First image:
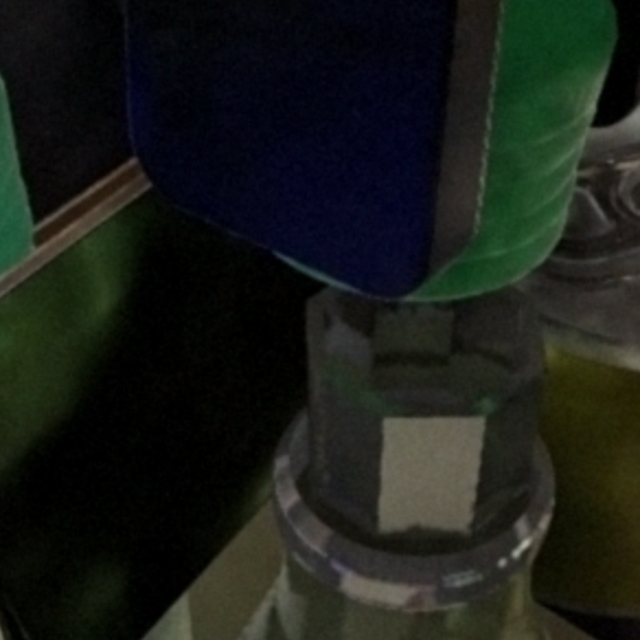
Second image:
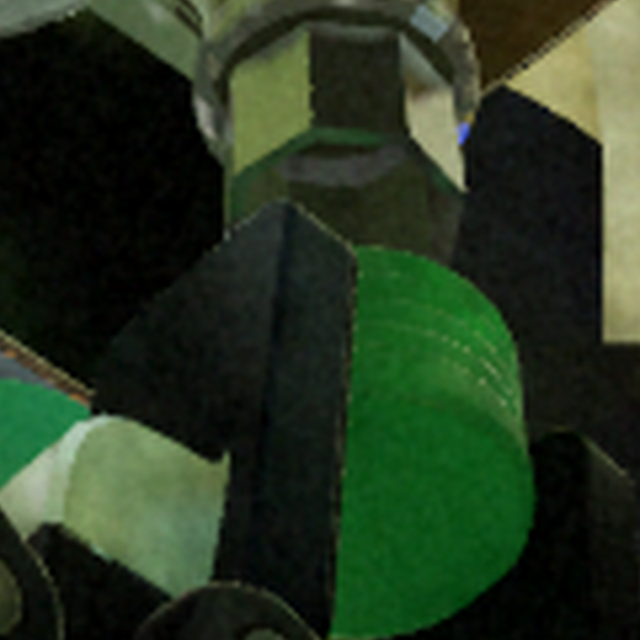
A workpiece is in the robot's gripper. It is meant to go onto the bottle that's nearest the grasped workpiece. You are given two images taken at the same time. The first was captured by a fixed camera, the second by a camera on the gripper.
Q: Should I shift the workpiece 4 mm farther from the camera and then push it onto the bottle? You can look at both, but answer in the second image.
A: No. That move goes the wrong way. Swing the workpiece's back end 8 degrees farther from the camera, pivoting on its leading end. Move the workpiece 4 mm closer to the camera. Then push it straight on.
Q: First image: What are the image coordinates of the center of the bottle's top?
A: (425, 333)
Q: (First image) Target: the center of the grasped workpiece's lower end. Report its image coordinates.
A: (387, 201)
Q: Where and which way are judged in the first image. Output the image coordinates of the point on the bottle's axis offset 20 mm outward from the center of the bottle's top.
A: (442, 122)
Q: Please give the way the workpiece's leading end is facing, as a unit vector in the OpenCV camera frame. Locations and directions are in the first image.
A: [-0.18, 0.65, 0.74]
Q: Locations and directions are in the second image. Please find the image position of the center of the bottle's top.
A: (344, 221)
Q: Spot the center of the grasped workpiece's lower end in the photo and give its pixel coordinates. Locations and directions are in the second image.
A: (351, 369)
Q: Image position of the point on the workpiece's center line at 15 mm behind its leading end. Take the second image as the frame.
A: (359, 495)
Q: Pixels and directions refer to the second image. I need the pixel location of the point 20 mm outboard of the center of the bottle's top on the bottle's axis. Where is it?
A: (355, 396)
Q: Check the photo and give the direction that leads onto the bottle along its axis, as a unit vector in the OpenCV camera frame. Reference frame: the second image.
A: [-0.04, -0.67, 0.74]
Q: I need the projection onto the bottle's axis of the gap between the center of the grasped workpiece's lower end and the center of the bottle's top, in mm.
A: 14 mm
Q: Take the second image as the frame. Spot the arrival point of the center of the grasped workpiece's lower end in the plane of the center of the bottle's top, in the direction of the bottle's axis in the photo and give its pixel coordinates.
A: (343, 254)
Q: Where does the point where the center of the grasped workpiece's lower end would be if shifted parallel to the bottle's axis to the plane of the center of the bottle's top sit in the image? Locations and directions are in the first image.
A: (380, 337)
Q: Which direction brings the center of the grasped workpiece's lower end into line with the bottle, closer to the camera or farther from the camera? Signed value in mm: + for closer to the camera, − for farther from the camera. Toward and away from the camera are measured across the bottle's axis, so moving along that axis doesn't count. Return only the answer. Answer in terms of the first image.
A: -1
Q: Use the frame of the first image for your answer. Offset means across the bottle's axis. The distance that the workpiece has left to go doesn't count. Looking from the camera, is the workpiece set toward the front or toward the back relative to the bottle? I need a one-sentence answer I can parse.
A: It is set toward the front.
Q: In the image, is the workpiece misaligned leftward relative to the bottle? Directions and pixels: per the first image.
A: Yes
